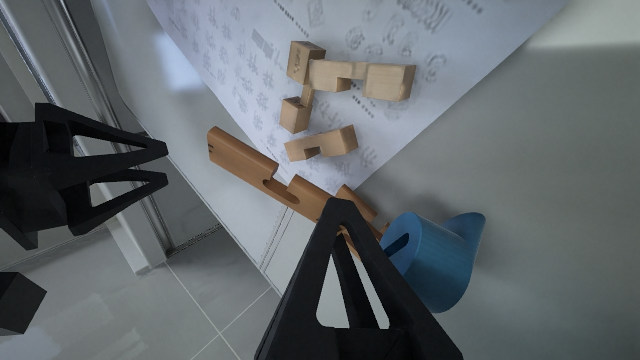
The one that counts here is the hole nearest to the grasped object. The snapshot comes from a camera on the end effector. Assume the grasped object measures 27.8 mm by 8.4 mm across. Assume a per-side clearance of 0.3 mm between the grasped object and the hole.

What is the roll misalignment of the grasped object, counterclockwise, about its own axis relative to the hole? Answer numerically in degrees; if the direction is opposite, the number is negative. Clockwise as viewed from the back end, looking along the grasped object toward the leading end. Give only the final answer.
-8
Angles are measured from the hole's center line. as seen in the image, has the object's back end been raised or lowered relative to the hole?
it's been raised.
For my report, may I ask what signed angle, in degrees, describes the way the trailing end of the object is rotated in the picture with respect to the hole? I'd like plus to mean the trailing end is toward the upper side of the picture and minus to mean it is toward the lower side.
+4°
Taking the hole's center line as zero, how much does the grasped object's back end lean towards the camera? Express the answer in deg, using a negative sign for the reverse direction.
-1
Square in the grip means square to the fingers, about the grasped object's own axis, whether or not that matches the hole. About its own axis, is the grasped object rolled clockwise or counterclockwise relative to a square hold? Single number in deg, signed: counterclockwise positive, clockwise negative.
-2
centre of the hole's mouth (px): [394, 247]
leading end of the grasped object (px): [346, 224]
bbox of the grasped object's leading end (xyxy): [336, 210, 358, 236]
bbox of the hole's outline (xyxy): [381, 232, 408, 261]
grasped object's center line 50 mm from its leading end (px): [274, 181]
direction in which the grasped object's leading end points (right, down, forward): [0.86, 0.51, 0.01]
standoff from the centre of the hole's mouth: 31.9 mm
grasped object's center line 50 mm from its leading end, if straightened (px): [271, 185]
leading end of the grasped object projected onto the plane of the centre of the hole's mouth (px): [394, 248]
